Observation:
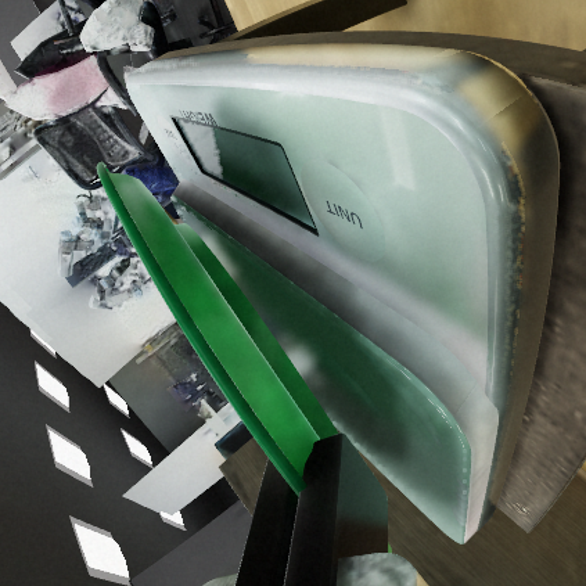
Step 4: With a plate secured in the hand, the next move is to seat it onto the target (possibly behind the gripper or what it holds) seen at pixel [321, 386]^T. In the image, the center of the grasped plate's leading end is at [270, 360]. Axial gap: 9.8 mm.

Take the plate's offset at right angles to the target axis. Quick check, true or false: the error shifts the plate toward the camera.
True
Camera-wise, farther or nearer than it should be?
Nearer
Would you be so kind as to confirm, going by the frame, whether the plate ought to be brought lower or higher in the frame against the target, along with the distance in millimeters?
Lower, 20 mm
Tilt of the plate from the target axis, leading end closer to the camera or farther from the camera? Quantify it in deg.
closer, 0.3°
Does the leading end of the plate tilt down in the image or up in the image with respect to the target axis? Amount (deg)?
down, 5.3°
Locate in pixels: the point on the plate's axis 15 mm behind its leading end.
[237, 383]
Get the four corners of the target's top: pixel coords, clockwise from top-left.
[160, 187], [467, 427], [461, 550], [284, 375]
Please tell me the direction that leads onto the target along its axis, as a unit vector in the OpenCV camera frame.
[0.76, -0.62, 0.19]
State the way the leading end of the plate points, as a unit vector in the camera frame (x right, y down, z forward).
[0.81, -0.55, 0.18]
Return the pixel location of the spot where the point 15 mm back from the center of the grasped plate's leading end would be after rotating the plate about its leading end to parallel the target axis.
[239, 386]
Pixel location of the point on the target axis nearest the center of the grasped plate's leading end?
[303, 402]
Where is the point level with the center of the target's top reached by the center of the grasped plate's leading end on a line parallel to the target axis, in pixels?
[290, 343]
